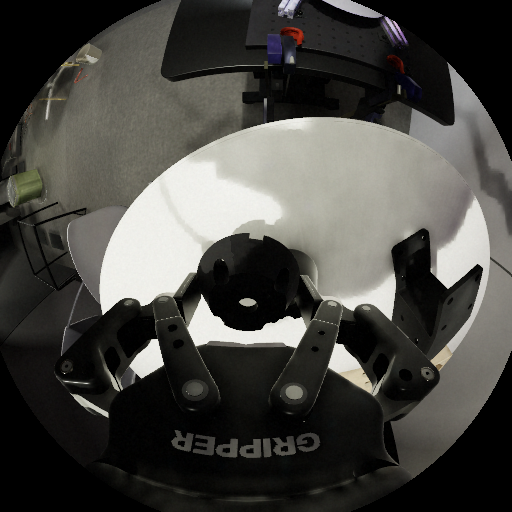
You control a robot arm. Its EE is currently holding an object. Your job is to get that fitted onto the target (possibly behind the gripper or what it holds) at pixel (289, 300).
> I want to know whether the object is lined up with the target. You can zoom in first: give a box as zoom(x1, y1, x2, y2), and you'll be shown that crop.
zoom(140, 130, 370, 360)
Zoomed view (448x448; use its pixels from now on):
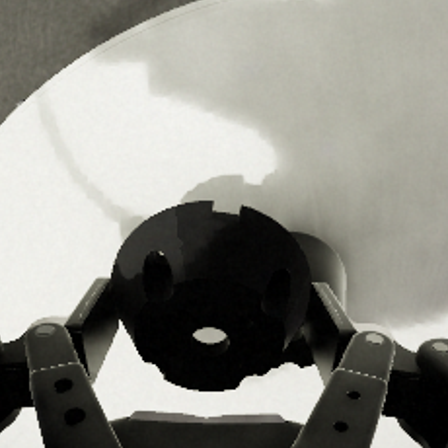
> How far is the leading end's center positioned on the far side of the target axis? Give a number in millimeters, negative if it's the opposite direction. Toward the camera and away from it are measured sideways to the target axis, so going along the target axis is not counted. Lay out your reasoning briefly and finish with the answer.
Leading end at (210, 297), target at (291, 331)
Gap along the axis ≈ 14.9 mm
Pushed straight on, it lands at (214, 276)
Its miss has a component of 55.4 px towards the camera
Scale that way ≈ 1.96 px/mm
Offset = 55.4 / 1.96 = 28.3 mm
=> -28.3
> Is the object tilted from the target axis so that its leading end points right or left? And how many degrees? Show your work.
Leading end at (210, 297)
20 mm back along its center line: (209, 333)
If it were straight, that would be at (203, 333)
The difference has a component of 5.8 px right
At about 3.15 px/mm, that's 5.8 / 3.15 = 1.8 mm
Its rear end leans asin(1.8 / 20) = 5° that way, so its leading end points left
=> Left, 5 deg
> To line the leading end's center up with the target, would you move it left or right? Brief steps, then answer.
Leading end at (210, 297), target at (291, 331)
Gap along the axis ≈ 14.9 mm
Pushed straight on, it lands at (214, 276)
Its miss has a component of 77.5 px left
Scale that way ≈ 2.43 px/mm
Offset = 77.5 / 2.43 = 31.9 mm
=> Right
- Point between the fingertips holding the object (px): (210, 295)
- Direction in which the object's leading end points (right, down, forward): [-0.02, -0.45, 0.90]
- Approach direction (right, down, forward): [0.07, -0.45, 0.89]
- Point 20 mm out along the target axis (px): (294, 364)
